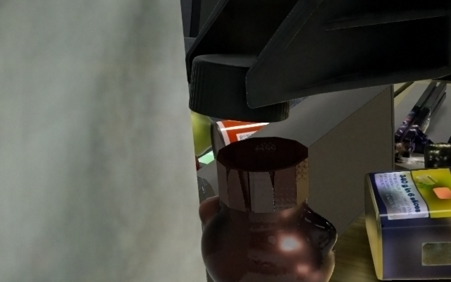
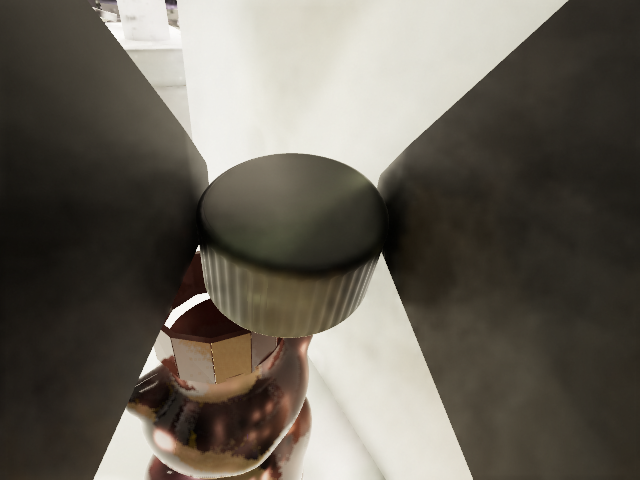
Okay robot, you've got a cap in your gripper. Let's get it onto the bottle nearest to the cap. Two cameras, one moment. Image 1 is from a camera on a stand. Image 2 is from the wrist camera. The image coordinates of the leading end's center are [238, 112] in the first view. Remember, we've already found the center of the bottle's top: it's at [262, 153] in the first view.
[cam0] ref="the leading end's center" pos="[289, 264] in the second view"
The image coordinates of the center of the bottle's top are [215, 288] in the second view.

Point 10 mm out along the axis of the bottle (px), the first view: [261, 127]
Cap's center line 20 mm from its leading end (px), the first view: [242, 60]
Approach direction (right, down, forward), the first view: [0.07, 0.93, 0.36]
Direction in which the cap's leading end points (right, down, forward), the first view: [-0.09, 0.96, 0.26]
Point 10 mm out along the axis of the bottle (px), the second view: [212, 257]
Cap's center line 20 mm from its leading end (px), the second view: [294, 200]
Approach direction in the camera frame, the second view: [-0.09, 0.80, 0.59]
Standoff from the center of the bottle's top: 0.011 m
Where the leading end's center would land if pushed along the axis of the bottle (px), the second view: [287, 296]
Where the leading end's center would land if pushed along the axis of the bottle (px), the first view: [239, 138]

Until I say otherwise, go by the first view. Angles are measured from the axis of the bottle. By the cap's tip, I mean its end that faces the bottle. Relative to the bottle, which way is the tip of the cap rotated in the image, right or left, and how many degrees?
Left, 9 degrees

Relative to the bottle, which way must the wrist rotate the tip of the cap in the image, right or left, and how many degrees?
Right, 9 degrees

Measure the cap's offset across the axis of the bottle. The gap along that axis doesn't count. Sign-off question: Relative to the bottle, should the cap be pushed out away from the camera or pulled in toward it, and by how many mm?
In toward the camera, 16 mm

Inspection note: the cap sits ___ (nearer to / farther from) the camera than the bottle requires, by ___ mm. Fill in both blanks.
Farther from, 16 mm

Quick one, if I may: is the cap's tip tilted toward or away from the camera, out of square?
Toward

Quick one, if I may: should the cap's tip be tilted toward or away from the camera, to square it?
Away

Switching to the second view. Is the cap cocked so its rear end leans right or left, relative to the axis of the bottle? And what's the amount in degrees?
Left, 1°
